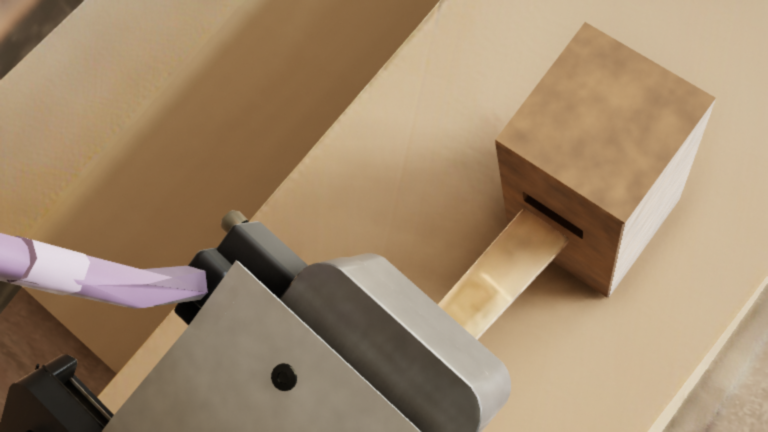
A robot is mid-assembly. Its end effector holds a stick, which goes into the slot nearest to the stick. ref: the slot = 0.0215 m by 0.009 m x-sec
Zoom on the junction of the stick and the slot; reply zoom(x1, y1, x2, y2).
zoom(390, 170, 630, 410)
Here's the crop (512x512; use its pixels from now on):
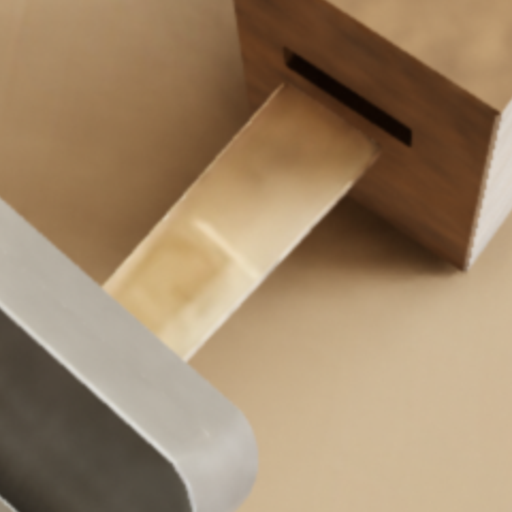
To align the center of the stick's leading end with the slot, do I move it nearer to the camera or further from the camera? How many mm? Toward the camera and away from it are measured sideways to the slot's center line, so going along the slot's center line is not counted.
Nearer, 1.8 mm
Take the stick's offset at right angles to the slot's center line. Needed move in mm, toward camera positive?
1.8 mm
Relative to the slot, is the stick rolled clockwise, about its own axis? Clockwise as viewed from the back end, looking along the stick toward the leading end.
Yes
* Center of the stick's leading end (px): (338, 114)
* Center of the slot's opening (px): (346, 96)
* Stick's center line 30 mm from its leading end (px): (196, 274)
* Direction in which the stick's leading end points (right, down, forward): [0.67, -0.73, 0.11]
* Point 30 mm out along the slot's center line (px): (219, 268)
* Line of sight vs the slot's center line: 76°
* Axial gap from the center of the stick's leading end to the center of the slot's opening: 2.3 mm
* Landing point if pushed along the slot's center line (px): (347, 101)
